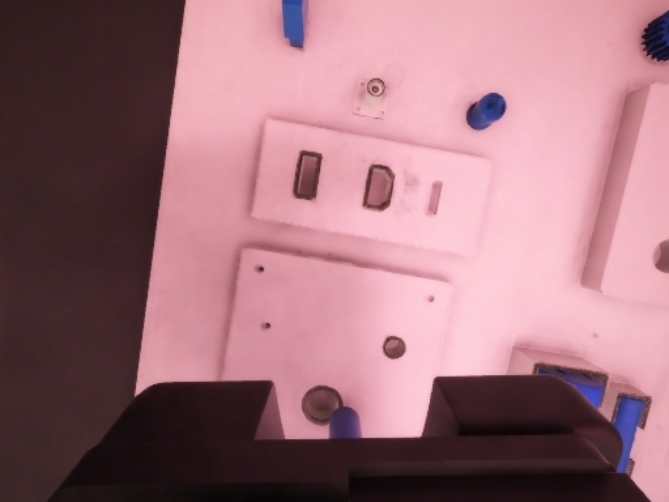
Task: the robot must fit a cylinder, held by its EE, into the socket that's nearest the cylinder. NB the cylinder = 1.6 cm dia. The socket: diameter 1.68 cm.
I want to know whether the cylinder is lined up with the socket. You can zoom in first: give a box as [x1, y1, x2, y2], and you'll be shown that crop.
[280, 330, 420, 470]
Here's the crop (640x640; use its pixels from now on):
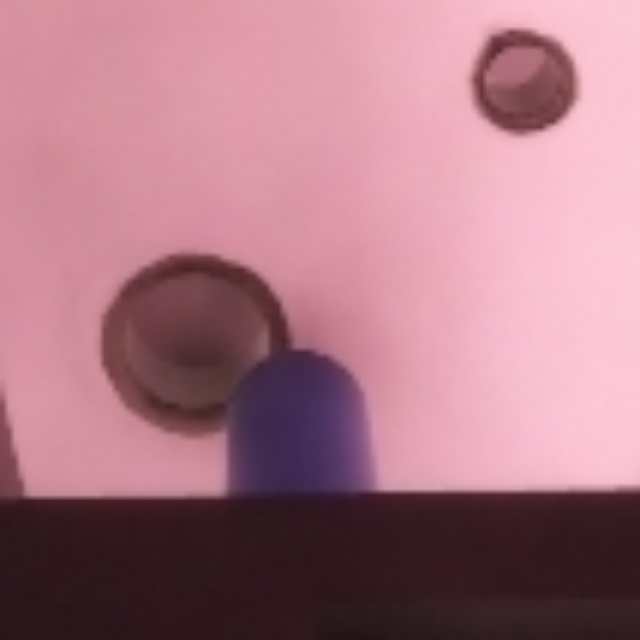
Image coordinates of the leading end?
[298, 419]
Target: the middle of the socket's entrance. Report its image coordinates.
[196, 343]
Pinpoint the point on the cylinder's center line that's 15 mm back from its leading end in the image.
[301, 483]
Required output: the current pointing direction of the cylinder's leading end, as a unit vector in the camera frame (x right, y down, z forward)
[0.01, 0.07, 1.00]
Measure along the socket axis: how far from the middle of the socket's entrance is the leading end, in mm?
6.7 mm
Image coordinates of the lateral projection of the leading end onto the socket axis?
[194, 375]
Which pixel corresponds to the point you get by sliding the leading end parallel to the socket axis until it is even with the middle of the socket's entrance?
[296, 385]
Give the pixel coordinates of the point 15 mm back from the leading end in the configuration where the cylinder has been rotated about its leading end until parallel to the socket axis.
[304, 505]
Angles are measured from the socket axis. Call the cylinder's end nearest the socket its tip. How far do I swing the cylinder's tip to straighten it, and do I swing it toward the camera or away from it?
9°, toward the camera
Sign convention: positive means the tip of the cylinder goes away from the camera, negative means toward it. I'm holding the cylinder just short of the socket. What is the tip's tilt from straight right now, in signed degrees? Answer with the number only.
9
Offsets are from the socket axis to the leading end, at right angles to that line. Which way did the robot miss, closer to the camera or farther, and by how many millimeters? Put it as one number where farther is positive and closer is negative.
+5.4 mm
